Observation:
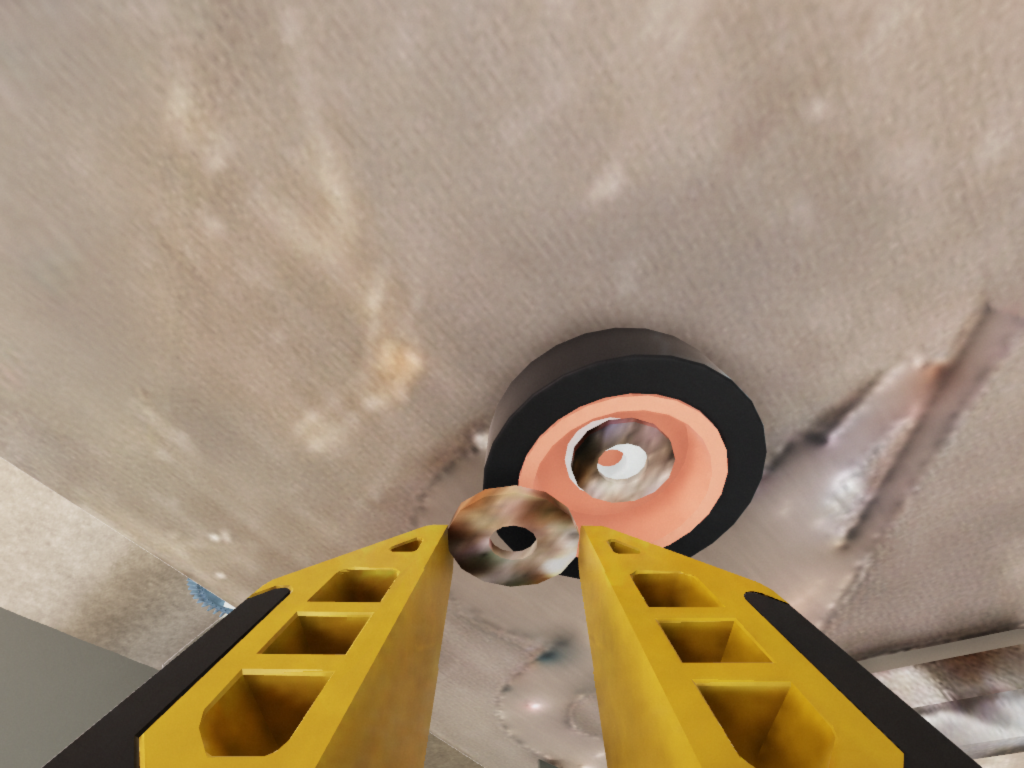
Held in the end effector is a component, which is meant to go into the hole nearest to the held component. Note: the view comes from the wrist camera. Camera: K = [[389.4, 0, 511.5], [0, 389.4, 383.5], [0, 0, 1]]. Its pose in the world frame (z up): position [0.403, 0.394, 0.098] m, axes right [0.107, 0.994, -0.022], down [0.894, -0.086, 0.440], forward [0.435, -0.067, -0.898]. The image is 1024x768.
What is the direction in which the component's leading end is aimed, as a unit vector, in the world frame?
[-0.01, -0.01, -1.00]
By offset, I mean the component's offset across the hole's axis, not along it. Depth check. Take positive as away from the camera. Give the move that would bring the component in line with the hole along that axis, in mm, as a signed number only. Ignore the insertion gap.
-1
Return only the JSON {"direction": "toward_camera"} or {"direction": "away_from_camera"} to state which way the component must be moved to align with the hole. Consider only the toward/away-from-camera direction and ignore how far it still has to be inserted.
{"direction": "toward_camera"}
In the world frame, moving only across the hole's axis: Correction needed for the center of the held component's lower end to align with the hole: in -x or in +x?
-x
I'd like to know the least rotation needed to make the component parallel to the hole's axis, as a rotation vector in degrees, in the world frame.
[1, 0, 0]
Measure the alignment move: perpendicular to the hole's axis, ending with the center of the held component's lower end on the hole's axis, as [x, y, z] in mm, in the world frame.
[-2.5, 27.0, 0.0]
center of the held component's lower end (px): [513, 535]
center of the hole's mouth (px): [620, 487]
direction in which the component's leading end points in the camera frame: [0.01, -0.44, 0.90]
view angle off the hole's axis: 43°
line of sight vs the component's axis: 48°
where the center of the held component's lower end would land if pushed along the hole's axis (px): [513, 502]
